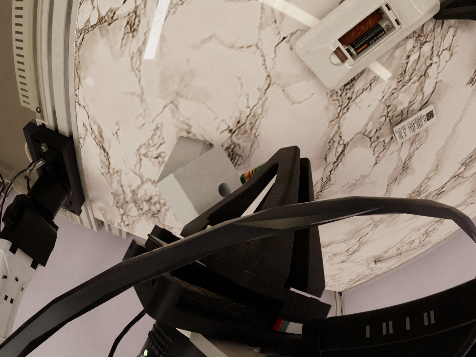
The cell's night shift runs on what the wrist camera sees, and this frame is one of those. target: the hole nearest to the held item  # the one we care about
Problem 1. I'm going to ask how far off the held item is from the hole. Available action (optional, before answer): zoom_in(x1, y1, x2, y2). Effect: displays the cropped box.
zoom_in(190, 150, 290, 250)
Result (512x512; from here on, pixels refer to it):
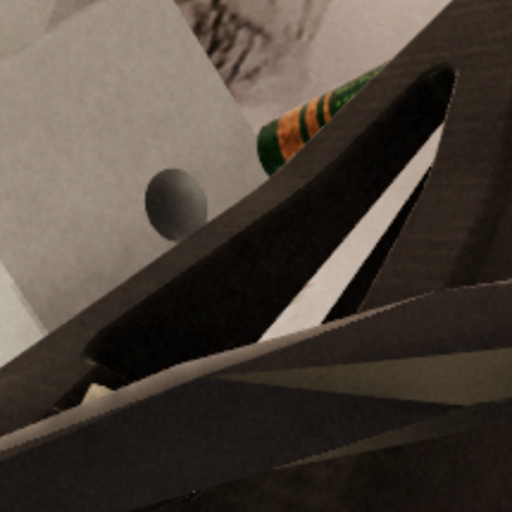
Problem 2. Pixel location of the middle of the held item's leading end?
(276, 159)
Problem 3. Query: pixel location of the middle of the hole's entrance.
(176, 205)
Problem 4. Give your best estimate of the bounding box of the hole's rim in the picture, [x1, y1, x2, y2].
[144, 168, 208, 242]
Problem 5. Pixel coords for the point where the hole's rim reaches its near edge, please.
(147, 215)
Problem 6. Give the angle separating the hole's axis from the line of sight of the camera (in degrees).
35
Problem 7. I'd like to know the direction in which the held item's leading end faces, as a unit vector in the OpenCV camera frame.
[-0.69, 0.35, 0.63]
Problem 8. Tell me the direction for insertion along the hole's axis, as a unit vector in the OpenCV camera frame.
[-0.59, 0.23, 0.77]
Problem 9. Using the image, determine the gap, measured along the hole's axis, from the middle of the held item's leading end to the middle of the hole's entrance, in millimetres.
29
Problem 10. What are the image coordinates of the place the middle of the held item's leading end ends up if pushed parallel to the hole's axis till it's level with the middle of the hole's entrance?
(163, 199)
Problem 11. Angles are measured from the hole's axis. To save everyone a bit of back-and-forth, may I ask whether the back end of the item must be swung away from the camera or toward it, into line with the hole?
Toward
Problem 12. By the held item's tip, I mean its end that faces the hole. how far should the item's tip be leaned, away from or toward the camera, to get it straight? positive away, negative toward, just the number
+11°
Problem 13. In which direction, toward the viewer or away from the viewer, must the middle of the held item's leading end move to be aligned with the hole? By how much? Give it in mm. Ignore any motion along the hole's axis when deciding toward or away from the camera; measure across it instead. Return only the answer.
2 mm away
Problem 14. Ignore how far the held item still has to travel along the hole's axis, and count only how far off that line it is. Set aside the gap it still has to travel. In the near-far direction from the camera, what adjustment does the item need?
Move it farther from the camera.
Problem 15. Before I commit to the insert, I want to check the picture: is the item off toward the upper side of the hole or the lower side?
It's off toward the upper side in the picture.
